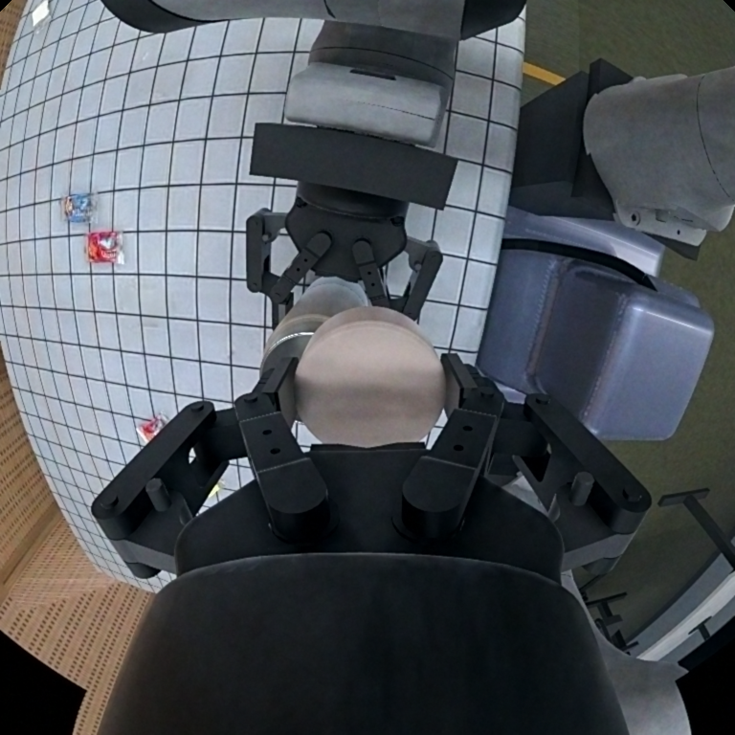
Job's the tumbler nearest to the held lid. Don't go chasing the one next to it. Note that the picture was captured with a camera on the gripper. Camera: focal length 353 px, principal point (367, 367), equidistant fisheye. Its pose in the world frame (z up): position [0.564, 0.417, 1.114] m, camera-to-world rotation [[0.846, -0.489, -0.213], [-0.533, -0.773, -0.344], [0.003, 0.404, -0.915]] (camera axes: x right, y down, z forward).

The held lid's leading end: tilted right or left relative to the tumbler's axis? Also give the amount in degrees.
Right, 0.5°
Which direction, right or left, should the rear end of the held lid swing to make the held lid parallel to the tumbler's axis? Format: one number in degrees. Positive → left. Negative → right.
-0.5
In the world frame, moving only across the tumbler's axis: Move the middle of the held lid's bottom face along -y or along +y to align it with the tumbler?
+y
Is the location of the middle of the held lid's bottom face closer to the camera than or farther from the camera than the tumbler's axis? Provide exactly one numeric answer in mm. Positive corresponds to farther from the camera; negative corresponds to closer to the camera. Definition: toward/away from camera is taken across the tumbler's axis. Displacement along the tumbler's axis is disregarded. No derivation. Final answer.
-19.1
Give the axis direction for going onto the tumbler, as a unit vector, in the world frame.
[0.00, 0.00, -1.00]
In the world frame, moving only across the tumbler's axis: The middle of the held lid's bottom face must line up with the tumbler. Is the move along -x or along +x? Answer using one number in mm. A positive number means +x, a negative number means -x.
-34.0
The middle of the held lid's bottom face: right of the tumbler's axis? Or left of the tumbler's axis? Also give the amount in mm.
Right, 28.7 mm
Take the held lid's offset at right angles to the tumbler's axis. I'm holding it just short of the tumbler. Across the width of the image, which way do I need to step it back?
To the left.
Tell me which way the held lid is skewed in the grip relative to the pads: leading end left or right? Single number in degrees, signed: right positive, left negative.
-0.5
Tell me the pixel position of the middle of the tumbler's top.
(309, 382)
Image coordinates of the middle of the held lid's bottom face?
(369, 372)
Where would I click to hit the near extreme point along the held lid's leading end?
(383, 307)
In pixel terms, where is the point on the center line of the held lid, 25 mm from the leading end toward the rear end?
(370, 397)
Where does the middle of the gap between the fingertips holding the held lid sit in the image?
(370, 375)
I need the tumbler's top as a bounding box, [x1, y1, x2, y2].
[258, 332, 362, 427]
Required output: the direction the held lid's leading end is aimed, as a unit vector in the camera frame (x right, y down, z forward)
[0.00, -0.40, 0.92]
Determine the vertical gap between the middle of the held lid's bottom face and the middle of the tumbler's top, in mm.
16.0 mm
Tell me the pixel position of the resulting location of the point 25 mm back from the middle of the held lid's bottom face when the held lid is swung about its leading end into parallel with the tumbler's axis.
(370, 397)
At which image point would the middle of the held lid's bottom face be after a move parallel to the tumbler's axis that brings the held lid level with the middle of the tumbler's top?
(369, 359)
